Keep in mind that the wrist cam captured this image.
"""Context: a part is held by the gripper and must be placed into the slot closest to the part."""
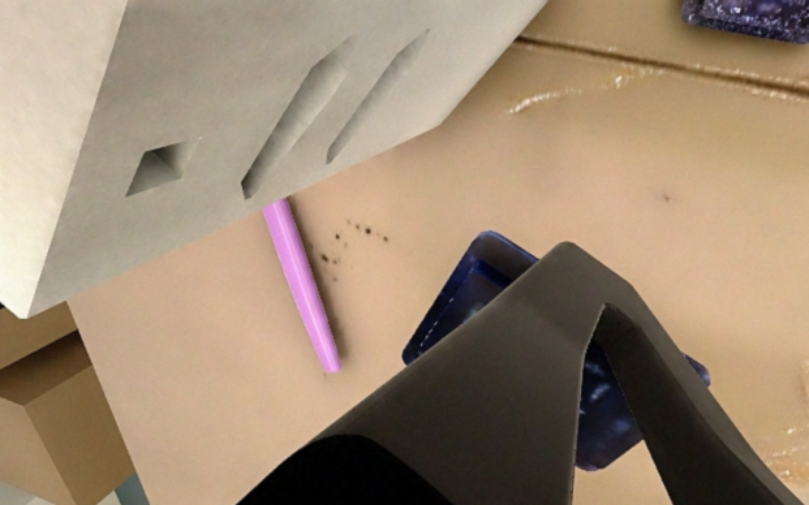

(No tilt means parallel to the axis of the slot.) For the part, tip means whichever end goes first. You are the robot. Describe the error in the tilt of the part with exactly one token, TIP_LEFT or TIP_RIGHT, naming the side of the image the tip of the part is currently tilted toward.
TIP_LEFT
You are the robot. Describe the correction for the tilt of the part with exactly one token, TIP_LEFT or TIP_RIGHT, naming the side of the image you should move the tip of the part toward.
TIP_RIGHT
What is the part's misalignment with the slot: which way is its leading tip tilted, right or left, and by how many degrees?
Left, 15 degrees
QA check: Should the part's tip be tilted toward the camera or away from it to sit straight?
The tip should be tilted 4° toward the camera.
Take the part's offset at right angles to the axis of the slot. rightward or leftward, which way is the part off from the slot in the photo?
leftward
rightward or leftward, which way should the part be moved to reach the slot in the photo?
rightward
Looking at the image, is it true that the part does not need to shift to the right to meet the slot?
No
